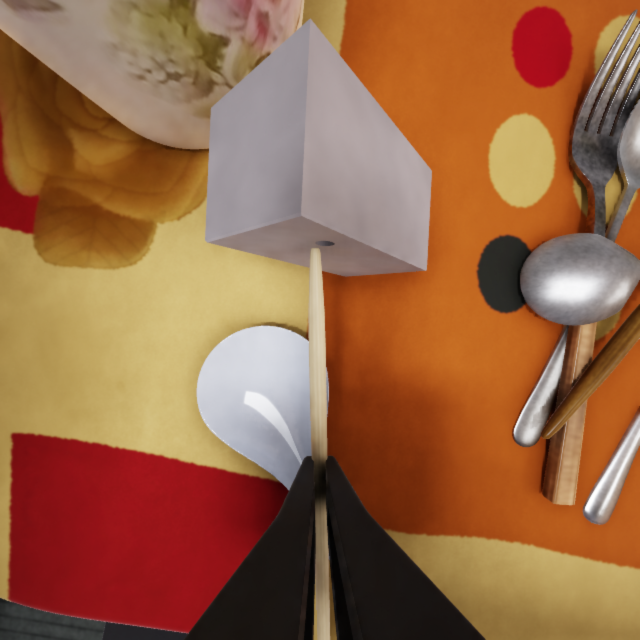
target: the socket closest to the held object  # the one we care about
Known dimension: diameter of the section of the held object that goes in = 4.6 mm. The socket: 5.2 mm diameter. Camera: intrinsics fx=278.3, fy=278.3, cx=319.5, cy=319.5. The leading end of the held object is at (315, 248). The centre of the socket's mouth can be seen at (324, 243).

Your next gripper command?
Swing the held object's back end 4 deg to the left and 15 deg toward the viewer, pivoting on its leading end. Move the held object 2.6 mm to the right and 2.1 mm toward the viewer. Then guide it straight in.
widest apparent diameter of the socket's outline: 20 px
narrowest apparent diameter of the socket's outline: 5 px
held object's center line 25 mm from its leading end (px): (317, 334)
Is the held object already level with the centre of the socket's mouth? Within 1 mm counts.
yes
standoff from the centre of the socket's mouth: 0.8 mm
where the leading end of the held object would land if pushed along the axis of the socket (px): (315, 245)
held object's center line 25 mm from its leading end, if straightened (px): (310, 339)
